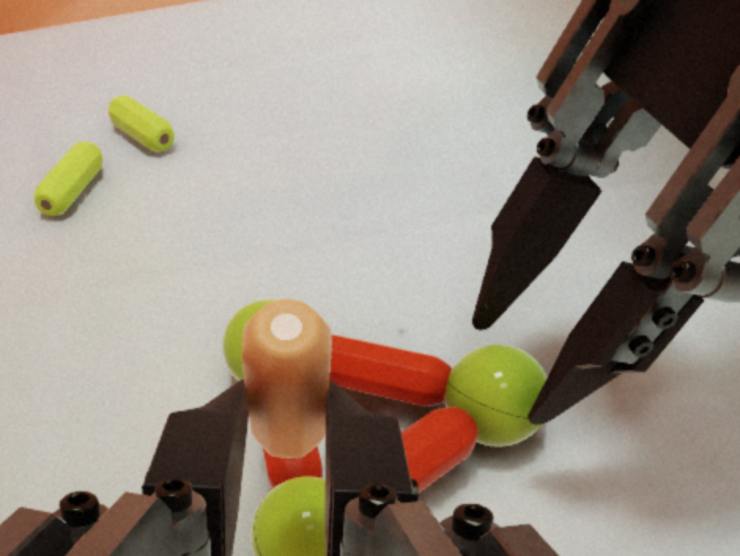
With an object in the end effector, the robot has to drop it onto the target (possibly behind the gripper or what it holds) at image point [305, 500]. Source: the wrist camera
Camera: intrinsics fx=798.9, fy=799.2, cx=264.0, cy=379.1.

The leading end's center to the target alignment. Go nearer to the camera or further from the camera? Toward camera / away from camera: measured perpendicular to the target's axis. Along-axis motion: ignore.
Nearer
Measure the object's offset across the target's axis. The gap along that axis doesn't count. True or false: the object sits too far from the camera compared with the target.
True
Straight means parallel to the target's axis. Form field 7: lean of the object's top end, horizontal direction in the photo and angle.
Right, 2°
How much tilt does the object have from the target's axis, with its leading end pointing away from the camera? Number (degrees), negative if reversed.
17
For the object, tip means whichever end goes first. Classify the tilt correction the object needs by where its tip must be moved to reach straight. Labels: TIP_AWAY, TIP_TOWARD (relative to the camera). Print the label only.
TIP_TOWARD
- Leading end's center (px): (289, 472)
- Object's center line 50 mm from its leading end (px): (287, 390)
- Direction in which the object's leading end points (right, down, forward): [0.04, 0.46, 0.89]
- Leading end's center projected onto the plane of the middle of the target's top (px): (292, 495)
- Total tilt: 17 deg
